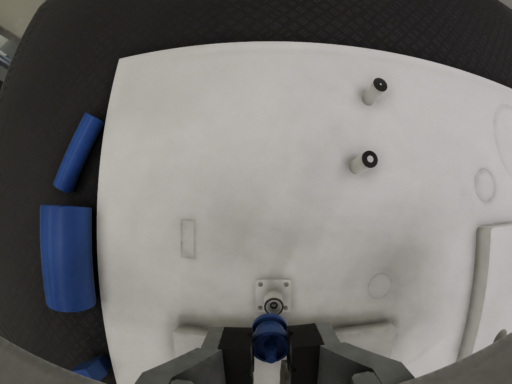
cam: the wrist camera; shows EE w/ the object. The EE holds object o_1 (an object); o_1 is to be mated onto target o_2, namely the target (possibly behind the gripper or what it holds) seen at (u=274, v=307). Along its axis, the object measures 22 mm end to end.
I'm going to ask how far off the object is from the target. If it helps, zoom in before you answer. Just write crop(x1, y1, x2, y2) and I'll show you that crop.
crop(230, 284, 330, 384)
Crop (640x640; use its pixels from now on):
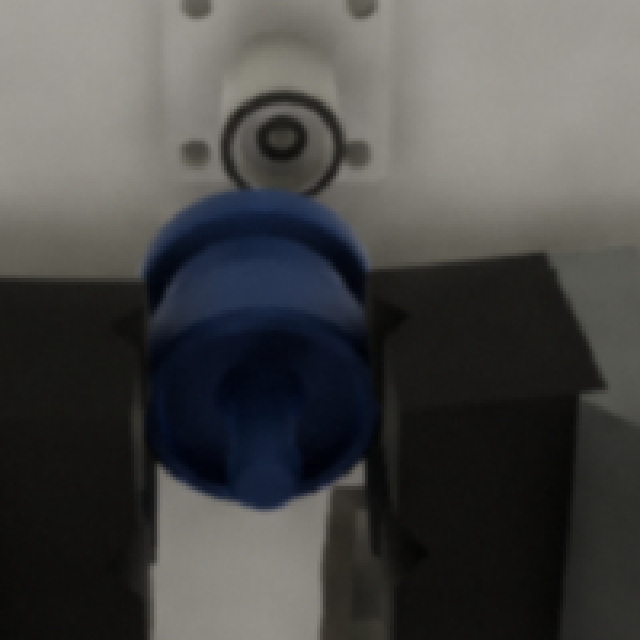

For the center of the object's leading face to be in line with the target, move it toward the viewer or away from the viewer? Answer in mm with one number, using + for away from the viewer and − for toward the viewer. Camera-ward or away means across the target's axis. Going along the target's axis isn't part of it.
-5.4

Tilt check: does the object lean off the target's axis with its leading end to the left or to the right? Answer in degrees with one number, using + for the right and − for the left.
-1

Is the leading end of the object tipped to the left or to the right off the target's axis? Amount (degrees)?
1° left

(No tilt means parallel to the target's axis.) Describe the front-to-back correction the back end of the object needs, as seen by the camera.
Leaning toward the camera

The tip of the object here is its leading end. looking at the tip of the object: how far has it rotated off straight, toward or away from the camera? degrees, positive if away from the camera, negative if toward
-3°

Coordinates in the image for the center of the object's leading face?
[254, 286]

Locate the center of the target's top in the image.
[282, 150]

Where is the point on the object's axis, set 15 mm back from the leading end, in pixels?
[261, 412]

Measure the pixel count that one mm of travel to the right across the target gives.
14.9

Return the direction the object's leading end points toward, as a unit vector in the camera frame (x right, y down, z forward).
[0.03, 0.05, 1.00]

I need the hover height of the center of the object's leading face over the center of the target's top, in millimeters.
10.3

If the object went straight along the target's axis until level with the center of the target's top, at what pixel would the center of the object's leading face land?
[253, 222]

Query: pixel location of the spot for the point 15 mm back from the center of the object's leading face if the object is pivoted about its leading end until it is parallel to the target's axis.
[256, 402]
